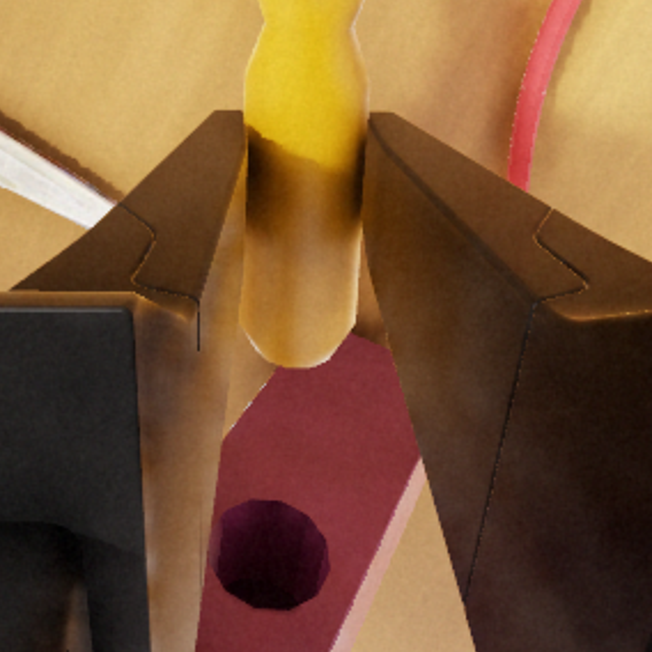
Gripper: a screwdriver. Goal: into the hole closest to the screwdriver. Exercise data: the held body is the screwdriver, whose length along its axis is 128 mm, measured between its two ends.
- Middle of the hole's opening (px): (268, 551)
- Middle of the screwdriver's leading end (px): (294, 347)
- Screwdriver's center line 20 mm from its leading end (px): (299, 228)
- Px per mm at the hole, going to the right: 6.5
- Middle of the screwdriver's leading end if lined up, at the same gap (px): (296, 386)
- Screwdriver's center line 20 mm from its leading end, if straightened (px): (312, 233)
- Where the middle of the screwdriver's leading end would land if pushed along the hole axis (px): (268, 508)

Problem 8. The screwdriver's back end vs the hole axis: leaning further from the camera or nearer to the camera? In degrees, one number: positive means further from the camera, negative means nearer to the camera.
2

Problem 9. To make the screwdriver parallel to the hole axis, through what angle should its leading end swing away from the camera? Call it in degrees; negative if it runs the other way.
2

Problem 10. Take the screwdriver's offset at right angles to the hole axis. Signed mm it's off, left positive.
1 mm

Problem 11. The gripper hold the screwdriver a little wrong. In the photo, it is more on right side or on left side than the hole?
Left side

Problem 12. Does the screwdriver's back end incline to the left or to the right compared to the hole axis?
Left

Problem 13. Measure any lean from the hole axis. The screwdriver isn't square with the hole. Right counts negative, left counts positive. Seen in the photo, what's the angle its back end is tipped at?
5°

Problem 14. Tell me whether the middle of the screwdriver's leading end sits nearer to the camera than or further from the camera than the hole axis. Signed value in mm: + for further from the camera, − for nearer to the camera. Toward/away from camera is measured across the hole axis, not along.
8

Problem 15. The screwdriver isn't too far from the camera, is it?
Yes, it is.
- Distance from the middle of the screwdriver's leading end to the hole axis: 8 mm
